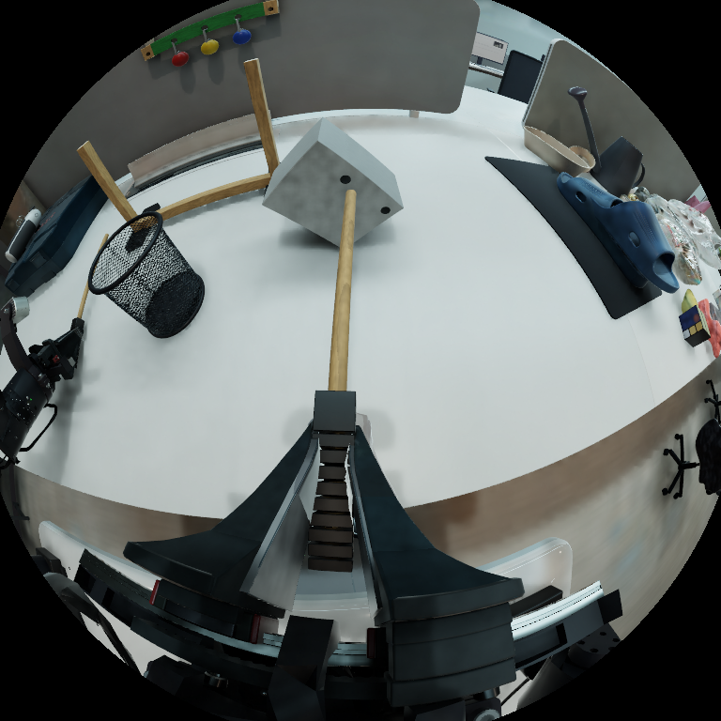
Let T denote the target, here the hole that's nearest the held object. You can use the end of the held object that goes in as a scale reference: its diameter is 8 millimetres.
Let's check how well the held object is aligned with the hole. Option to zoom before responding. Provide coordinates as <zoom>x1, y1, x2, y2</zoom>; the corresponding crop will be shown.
<zoom>300, 150, 400, 250</zoom>
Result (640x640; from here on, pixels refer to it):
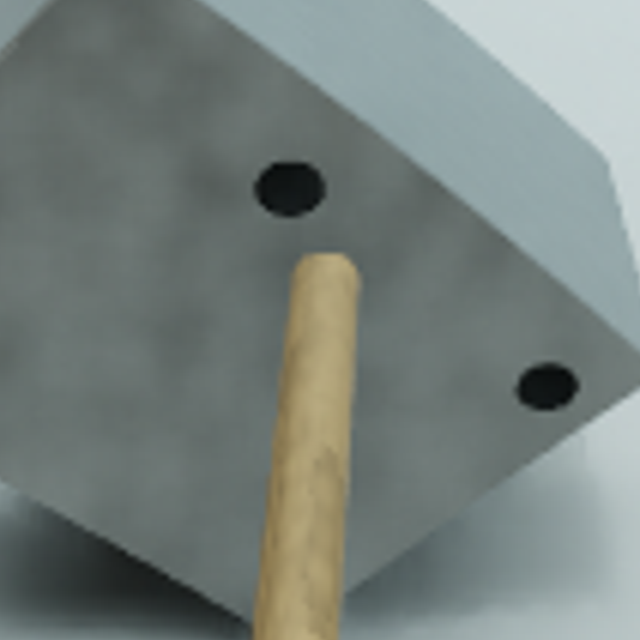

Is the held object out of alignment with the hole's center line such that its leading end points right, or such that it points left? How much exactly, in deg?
right, 4°

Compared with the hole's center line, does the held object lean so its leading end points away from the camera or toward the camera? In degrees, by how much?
away, 5°

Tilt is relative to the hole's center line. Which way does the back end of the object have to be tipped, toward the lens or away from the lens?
Away from the lens

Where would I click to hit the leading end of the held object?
(326, 276)

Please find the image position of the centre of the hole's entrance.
(290, 189)

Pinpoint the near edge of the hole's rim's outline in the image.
(289, 160)

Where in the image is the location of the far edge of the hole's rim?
(291, 216)

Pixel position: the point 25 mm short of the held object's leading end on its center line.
(316, 384)

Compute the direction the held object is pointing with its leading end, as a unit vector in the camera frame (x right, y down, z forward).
[0.02, -0.91, 0.41]

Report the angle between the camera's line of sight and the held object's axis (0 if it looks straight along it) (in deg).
30°

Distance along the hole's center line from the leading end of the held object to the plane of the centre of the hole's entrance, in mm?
17.2 mm

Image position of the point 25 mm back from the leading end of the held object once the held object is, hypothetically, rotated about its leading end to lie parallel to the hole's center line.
(331, 398)

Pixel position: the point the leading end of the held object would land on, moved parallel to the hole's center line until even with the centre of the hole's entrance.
(323, 204)

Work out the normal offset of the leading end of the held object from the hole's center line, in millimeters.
4.8 mm

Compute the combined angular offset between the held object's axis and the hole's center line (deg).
6°
